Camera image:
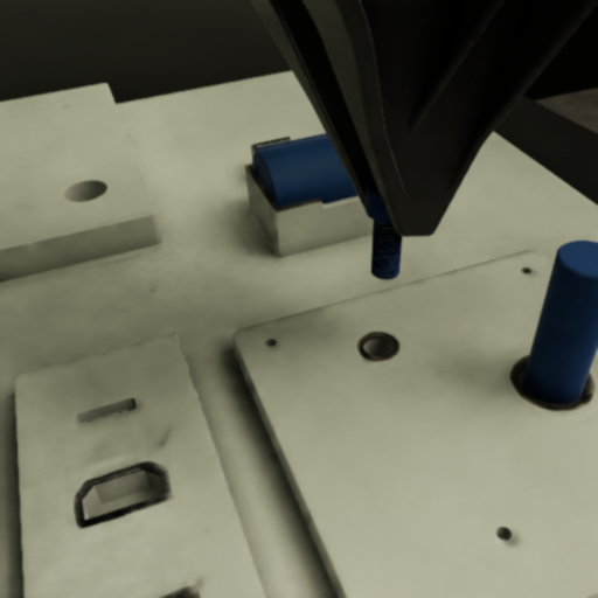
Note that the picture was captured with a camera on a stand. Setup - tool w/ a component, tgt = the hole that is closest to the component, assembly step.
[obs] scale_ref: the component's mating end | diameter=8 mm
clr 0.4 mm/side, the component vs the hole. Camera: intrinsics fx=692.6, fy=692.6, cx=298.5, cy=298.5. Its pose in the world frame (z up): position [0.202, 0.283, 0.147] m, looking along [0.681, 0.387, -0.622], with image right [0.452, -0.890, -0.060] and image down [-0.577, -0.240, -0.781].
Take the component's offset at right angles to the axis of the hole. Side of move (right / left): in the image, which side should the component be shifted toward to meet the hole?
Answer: Left
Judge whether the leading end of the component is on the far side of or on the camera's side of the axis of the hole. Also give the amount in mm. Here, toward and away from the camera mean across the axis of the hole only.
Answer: Far side, 5.8 mm
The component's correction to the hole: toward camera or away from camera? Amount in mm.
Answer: Toward camera, 5.8 mm.
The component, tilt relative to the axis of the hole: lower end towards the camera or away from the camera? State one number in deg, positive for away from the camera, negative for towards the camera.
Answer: -1
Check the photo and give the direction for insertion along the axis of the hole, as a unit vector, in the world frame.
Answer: [0.00, 0.00, -1.00]
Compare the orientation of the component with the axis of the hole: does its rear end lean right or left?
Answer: Right
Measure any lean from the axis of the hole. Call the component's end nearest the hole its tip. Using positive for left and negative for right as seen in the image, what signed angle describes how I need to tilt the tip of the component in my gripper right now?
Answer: -2°
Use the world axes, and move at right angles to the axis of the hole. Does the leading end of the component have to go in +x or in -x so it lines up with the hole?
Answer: -x
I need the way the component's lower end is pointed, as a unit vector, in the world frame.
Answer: [-0.03, 0.02, -1.00]
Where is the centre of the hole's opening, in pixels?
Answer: (378, 346)
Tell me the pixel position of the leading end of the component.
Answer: (385, 272)
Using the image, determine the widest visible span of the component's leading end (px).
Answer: 28 px
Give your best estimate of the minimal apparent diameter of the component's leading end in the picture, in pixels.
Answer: 16 px
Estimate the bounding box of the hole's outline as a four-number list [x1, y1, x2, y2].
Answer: [363, 336, 393, 356]
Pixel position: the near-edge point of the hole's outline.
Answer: (378, 356)
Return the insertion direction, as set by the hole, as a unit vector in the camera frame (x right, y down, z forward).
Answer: [0.06, 0.78, 0.62]
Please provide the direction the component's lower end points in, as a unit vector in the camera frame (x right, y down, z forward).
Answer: [0.03, 0.79, 0.61]
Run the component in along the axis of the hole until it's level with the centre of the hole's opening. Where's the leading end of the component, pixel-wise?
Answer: (383, 333)
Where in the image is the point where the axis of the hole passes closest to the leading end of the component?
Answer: (379, 284)
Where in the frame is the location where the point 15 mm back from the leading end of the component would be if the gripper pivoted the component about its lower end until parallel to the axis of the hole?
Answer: (386, 227)
